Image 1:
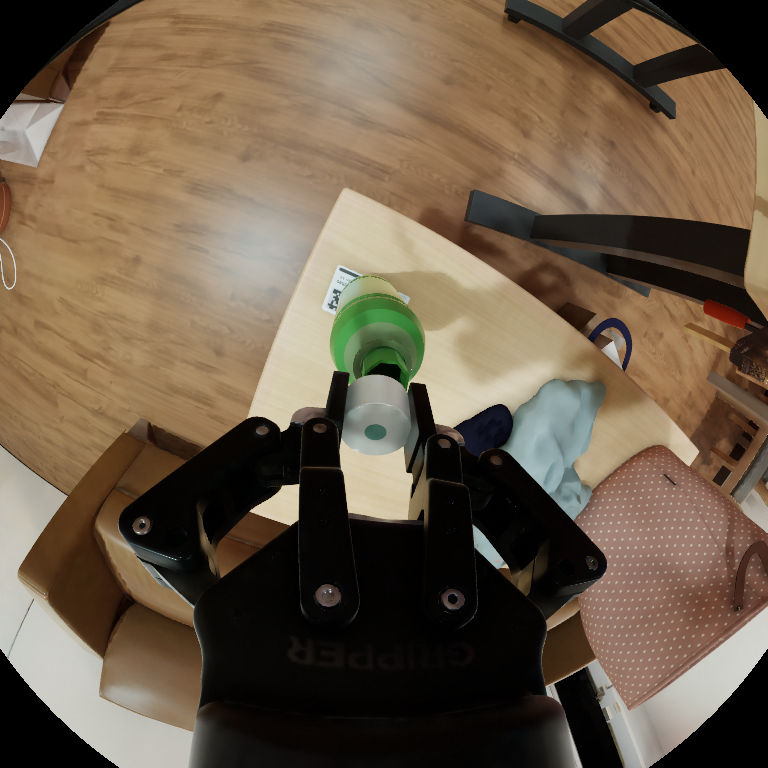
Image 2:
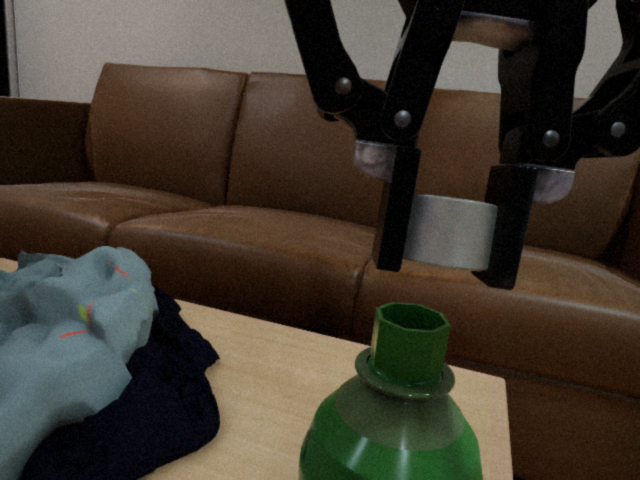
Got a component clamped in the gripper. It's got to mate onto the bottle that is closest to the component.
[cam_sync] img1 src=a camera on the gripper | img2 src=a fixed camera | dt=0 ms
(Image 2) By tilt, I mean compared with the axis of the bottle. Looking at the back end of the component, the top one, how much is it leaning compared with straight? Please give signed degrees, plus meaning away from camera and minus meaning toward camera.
+10.7°
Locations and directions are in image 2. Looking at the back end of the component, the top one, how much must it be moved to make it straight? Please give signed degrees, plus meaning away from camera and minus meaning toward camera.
-10.7°
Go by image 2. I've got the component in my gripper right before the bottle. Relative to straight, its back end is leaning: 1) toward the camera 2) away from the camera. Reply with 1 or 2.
2
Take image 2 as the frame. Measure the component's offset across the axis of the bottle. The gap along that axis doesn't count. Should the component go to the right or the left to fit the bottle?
It should go to the left.
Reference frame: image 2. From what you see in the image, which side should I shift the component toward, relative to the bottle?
The left
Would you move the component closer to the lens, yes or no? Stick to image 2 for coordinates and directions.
Yes
